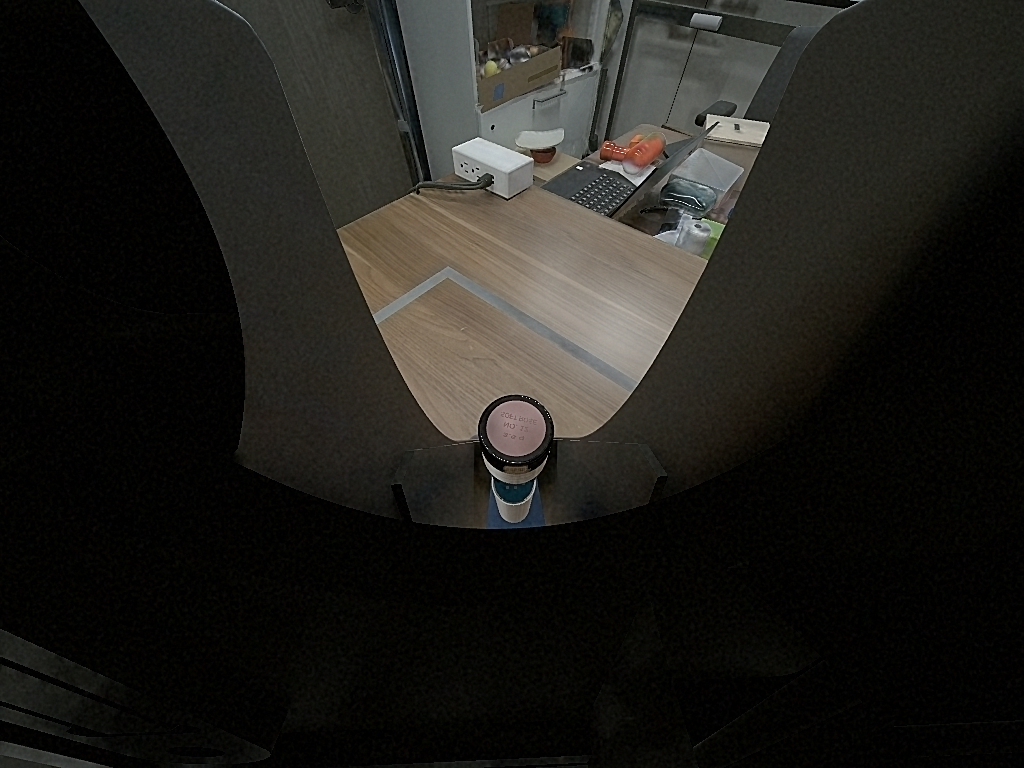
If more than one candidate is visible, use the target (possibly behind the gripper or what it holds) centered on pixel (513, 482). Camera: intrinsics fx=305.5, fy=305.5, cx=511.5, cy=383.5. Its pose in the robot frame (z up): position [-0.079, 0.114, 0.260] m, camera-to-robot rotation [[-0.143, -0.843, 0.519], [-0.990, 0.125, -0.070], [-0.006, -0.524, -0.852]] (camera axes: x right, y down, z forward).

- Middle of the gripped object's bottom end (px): (513, 482)
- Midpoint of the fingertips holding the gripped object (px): (510, 448)
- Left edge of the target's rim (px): (492, 482)
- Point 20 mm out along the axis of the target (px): (513, 468)
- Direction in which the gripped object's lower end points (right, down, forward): [0.00, 0.50, 0.87]
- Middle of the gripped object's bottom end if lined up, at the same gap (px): (513, 478)
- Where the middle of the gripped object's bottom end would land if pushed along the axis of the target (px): (513, 485)

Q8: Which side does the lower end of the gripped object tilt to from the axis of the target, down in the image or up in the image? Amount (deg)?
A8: 2 degrees up

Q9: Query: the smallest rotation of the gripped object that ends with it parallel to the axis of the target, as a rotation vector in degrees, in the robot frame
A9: [0, 2, 0]

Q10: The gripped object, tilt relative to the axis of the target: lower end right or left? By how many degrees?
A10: 1 degree left

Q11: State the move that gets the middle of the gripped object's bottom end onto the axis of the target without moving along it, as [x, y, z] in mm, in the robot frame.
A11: [1.6, -0.2, 0.0]

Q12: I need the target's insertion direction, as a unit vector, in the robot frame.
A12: [0.00, 0.00, -1.00]

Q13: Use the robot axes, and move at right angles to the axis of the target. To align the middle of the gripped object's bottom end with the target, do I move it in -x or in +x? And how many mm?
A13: 2 mm +x

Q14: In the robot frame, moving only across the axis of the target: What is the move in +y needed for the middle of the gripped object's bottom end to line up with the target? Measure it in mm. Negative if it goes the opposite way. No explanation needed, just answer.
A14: 0

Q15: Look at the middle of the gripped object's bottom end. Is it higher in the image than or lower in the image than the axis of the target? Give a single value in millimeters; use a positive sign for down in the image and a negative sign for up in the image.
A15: 2
